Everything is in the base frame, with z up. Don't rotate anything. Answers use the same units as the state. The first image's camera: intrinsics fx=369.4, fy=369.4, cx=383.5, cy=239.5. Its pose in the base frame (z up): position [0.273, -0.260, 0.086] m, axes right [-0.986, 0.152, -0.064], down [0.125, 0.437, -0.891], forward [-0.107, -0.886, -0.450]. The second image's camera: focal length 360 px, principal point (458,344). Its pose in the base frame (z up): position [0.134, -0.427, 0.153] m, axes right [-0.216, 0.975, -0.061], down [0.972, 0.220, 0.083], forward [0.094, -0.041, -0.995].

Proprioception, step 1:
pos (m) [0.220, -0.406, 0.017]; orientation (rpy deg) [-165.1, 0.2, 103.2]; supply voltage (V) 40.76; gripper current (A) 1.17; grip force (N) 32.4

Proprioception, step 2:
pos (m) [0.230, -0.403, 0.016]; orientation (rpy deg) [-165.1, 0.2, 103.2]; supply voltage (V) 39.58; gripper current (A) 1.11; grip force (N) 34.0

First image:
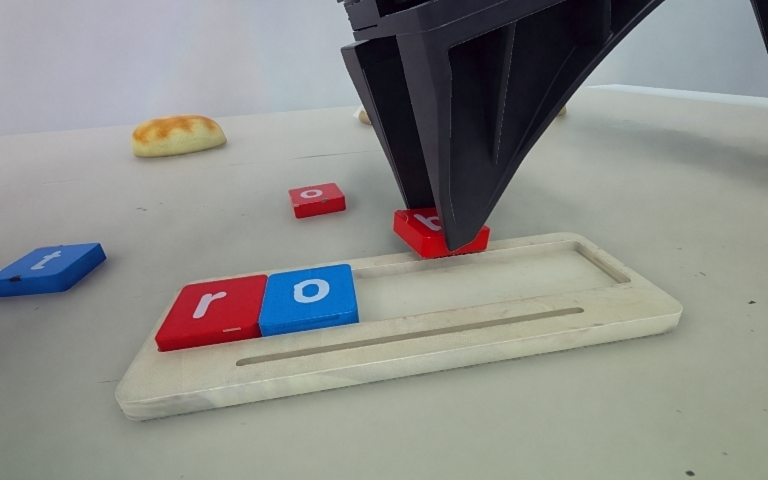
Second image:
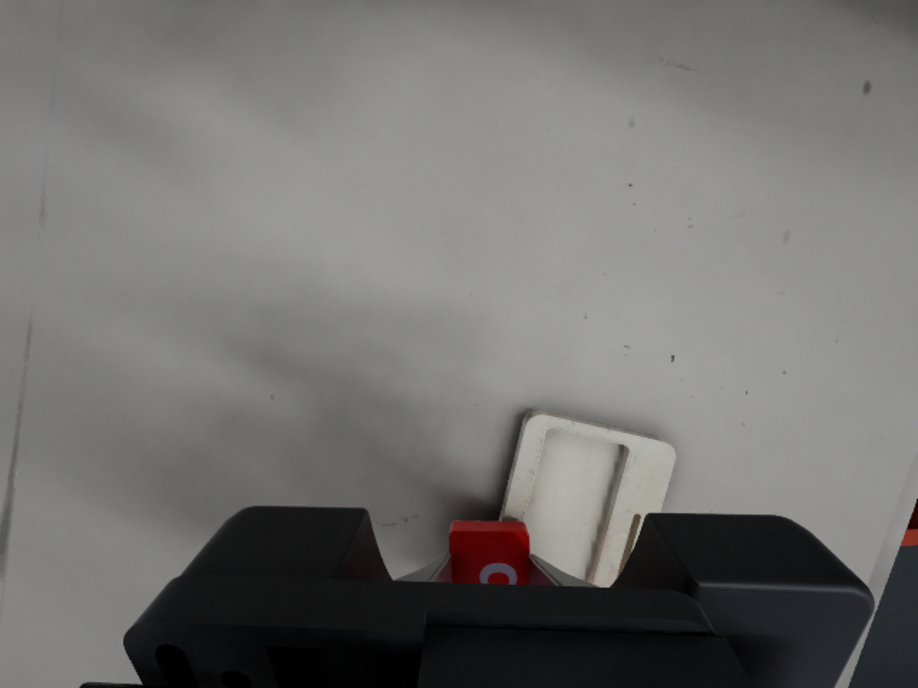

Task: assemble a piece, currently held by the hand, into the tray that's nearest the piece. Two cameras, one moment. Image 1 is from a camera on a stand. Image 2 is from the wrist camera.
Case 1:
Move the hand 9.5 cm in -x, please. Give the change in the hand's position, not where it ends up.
[-0.095, 0.000, 0.000]

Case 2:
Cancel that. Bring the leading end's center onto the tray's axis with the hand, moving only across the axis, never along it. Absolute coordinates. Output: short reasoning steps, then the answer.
Now at [0.230, -0.403, 0.016]
Move by [-0.008, 0.028, 0.000]
x: 0.230 - 0.008 = 0.222
y: -0.403 + 0.028 = -0.375
z: 0.016 + 0.000 = 0.016
Final answer: [0.222, -0.375, 0.016]
